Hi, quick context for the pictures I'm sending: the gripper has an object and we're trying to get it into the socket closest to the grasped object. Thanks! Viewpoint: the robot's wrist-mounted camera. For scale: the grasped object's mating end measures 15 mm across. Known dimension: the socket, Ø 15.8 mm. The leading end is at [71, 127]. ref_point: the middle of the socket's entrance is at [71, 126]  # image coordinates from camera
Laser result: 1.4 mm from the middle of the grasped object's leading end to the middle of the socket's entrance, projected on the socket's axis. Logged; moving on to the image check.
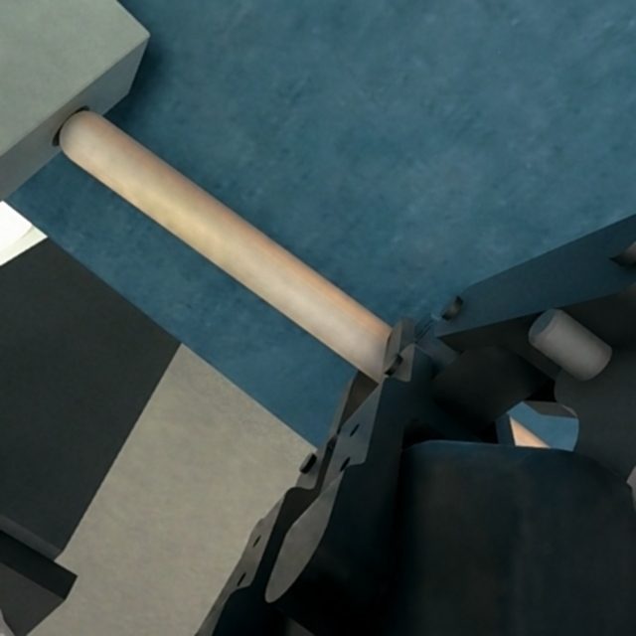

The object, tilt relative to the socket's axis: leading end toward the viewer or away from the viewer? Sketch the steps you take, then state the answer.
If it were straight, the object would be seen about 76° from end-on
It's seen about 62° from end-on
Its rear end leans 76 - 62 = 14° toward the viewer, so its leading end points away from the viewer
So: away
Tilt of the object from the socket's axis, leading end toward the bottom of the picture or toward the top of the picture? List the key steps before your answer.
Leading end at [71, 127]
50 mm back along its center line: [216, 234]
If it were straight, that would be at [209, 248]
The difference has a component of 14.0 px toward the top of the picture
At about 3.42 px/mm, that's 14.0 / 3.42 = 4.1 mm
Its rear end leans asin(4.1 / 50) = 5° that way, so its leading end points toward the bottom of the picture
So: down
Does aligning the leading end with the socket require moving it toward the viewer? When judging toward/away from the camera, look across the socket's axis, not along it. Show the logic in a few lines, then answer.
Leading end at [71, 127], socket at [71, 126]
Gap along the axis ≈ 1.4 mm
Pushed straight in, it lands at [67, 123]
Its miss has a component of 4.5 px toward the viewer
Scale that way ≈ 0.99 px/mm
Offset = 4.5 / 0.99 = 4.5 mm
So: no
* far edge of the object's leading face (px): [80, 134]
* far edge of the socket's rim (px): [76, 131]
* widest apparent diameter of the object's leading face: 44 px
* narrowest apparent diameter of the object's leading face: 24 px
